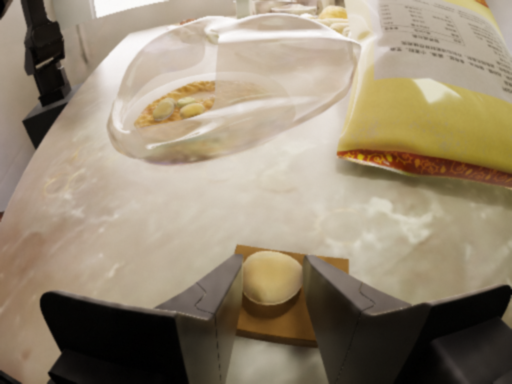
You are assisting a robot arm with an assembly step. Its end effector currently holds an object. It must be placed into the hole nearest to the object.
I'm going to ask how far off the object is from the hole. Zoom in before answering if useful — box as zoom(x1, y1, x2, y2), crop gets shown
zoom(220, 250, 330, 360)
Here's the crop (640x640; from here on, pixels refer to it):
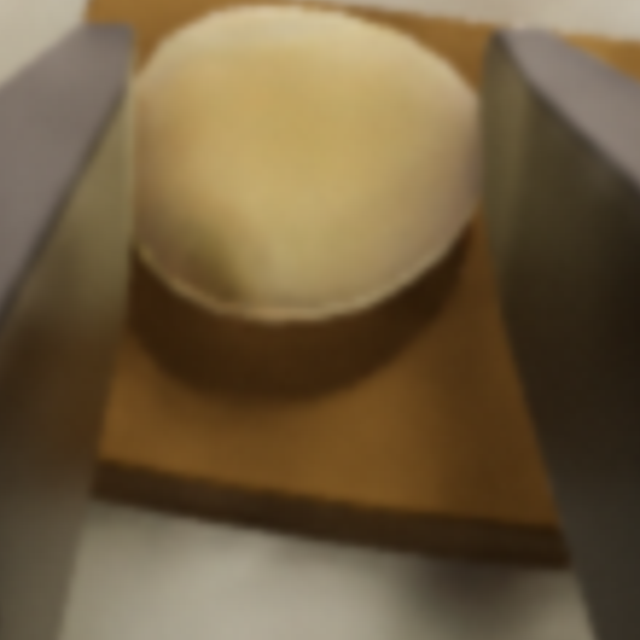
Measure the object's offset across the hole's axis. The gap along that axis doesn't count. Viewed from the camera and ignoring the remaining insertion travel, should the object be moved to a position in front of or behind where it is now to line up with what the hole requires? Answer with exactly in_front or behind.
behind
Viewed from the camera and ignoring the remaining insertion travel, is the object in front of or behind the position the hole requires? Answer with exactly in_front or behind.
in_front
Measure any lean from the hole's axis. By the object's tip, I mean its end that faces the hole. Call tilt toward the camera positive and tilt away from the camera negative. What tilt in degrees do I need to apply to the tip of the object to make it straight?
-10°
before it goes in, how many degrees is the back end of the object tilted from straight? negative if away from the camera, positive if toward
-10°
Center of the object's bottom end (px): (296, 188)
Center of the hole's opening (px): (287, 238)
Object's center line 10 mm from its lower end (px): (306, 106)
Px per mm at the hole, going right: 11.8
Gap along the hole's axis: 15.1 mm
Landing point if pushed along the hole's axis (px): (292, 266)
